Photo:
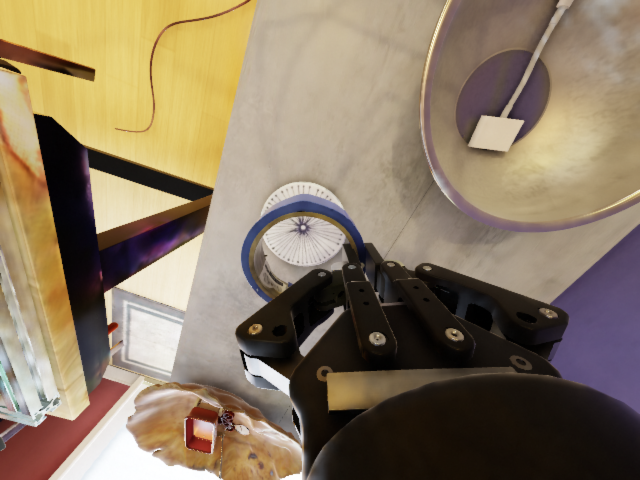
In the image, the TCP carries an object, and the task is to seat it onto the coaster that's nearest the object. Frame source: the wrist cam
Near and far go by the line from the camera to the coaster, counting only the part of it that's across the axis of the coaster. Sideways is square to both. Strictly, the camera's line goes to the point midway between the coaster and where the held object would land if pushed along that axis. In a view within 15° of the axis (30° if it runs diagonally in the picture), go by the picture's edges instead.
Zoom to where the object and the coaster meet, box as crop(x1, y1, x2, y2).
crop(210, 120, 410, 320)
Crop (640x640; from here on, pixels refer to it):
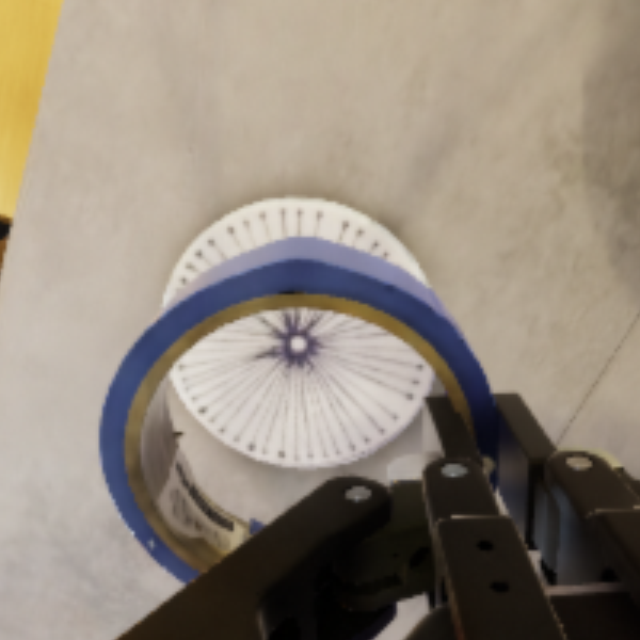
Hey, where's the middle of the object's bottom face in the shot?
(307, 413)
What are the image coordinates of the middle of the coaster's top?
(298, 345)
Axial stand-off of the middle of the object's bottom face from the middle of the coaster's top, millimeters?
Unclear from this far: roughly 50 to 76 mm. A closer look would help.
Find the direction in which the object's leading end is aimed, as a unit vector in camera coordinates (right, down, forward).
[-0.03, -0.39, 0.92]
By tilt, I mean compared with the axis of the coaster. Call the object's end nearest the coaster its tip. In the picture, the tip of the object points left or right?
left
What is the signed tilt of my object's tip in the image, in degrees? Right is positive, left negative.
-6°
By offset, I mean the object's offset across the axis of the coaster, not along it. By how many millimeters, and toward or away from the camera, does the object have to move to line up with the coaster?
8.6 mm away from the camera.
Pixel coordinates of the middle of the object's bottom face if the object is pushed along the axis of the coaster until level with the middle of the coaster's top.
(332, 334)
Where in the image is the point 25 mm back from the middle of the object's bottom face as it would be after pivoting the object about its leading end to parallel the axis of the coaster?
(293, 457)
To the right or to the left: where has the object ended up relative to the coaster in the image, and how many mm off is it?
To the right, 10.2 mm
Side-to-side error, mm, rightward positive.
10.2 mm
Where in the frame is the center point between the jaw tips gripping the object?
(470, 431)
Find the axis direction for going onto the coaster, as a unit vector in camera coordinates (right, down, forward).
[0.07, -0.38, 0.92]
